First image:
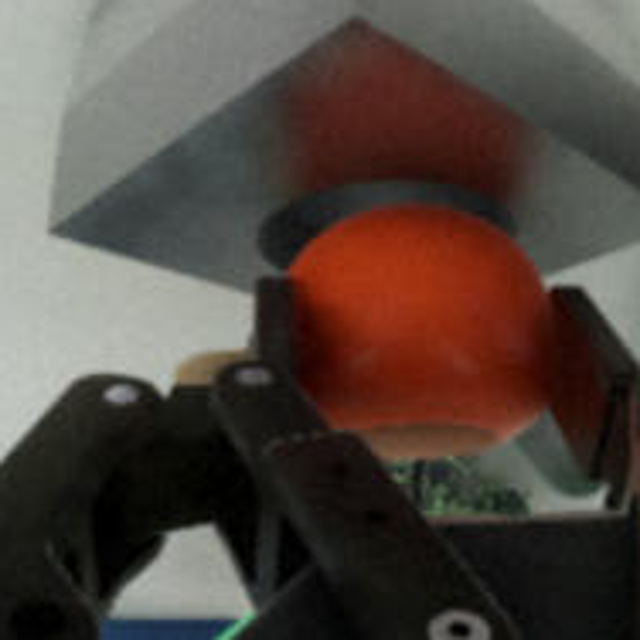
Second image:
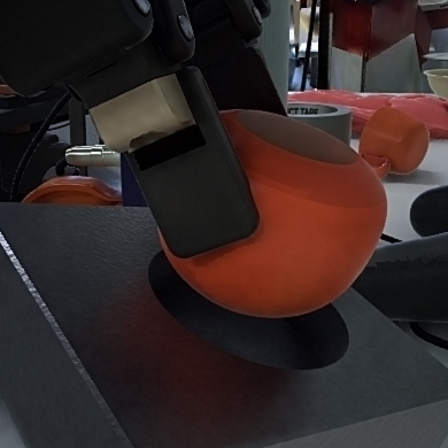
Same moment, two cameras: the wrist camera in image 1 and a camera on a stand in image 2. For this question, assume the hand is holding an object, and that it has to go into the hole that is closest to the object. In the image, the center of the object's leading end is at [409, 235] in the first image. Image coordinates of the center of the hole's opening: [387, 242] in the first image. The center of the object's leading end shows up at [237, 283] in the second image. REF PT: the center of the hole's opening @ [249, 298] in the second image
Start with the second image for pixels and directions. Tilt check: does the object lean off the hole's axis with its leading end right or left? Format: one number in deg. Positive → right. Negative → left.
1
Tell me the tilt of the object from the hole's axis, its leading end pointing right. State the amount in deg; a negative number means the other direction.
1
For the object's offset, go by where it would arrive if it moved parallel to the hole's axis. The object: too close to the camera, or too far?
Too far
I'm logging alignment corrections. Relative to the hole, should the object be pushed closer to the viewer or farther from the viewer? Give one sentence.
It should be pushed closer to the viewer.
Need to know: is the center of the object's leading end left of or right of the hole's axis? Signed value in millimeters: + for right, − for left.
-4.5
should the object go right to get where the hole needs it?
yes
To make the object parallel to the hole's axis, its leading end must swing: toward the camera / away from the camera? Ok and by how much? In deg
1° toward
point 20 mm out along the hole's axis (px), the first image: [391, 331]
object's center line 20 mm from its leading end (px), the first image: [412, 326]
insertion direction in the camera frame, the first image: [0.02, -0.92, 0.39]
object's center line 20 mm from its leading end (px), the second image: [262, 219]
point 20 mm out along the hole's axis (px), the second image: [277, 233]
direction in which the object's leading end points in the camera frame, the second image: [-0.30, 0.87, 0.39]
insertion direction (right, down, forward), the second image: [-0.33, 0.87, 0.38]
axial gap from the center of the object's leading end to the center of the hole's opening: 0.7 mm
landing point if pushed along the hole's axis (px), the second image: [236, 285]
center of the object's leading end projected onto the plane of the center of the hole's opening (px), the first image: [408, 233]
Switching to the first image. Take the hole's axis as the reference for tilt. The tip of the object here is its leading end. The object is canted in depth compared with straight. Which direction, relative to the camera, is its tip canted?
Away from the camera
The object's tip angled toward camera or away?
away
